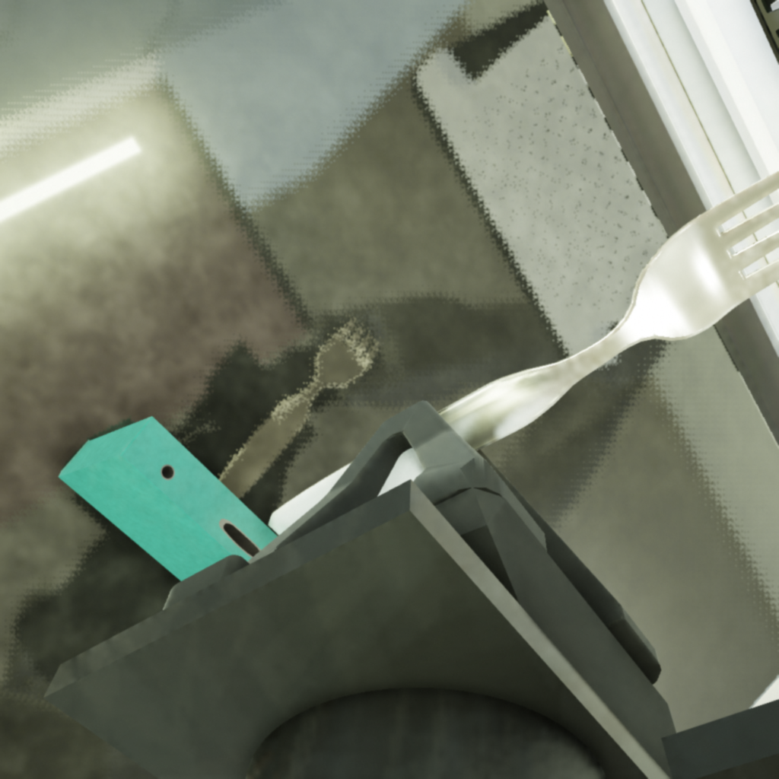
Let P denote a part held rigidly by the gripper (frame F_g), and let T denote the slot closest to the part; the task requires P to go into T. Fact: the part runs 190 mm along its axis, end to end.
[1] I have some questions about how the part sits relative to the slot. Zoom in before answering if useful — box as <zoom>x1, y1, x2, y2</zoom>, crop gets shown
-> <zoom>210, 450, 380, 620</zoom>
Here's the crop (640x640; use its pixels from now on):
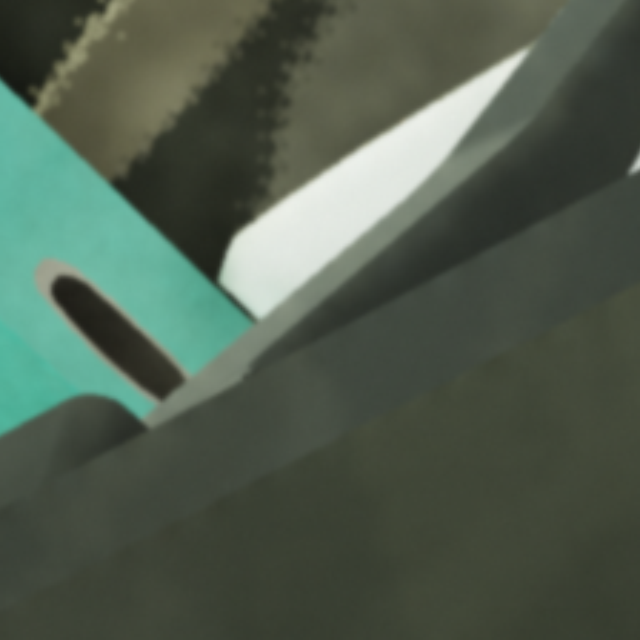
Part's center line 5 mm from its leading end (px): (289, 278)
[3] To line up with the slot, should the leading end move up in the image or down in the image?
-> Down
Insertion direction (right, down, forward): [-0.73, 0.23, 0.64]
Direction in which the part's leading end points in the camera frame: [-0.79, 0.48, 0.38]
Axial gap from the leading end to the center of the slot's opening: 2.9 mm
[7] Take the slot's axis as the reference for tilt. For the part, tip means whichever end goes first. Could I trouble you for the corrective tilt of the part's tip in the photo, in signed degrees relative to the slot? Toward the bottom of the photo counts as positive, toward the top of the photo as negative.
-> -16°
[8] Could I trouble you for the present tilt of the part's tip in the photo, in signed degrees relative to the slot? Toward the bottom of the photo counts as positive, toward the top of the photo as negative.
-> +16°
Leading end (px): (243, 304)
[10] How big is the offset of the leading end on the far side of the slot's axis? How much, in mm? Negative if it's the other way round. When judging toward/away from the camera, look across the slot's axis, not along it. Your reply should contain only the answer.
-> +10.0
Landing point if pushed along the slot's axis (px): (220, 308)
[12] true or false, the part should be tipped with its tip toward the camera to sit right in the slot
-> false
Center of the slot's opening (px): (122, 343)
